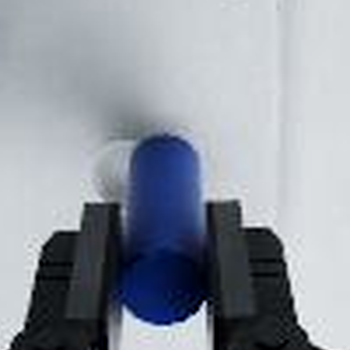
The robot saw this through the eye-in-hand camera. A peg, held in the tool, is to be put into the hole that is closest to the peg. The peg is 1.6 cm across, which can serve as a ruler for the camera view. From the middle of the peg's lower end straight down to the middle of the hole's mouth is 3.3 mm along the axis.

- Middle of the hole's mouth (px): (128, 175)
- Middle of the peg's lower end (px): (164, 166)
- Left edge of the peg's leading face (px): (129, 158)
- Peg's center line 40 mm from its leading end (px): (163, 262)
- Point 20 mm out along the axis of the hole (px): (117, 215)
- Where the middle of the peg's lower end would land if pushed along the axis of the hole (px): (166, 160)
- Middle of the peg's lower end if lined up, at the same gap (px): (126, 181)

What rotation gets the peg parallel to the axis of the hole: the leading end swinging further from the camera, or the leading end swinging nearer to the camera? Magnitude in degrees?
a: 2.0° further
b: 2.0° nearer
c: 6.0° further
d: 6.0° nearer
a

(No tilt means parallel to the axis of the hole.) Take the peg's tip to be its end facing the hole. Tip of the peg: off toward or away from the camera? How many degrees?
Toward, 2.0°

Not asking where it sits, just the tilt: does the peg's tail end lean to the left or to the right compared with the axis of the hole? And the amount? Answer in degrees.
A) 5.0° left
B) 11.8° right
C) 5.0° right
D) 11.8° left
C

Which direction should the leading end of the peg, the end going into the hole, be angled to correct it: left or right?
right

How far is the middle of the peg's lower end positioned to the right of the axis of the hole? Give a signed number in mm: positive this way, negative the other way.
7

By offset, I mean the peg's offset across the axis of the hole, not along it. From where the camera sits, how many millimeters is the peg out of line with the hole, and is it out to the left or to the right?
7 mm, to the right

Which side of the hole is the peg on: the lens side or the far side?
the lens side
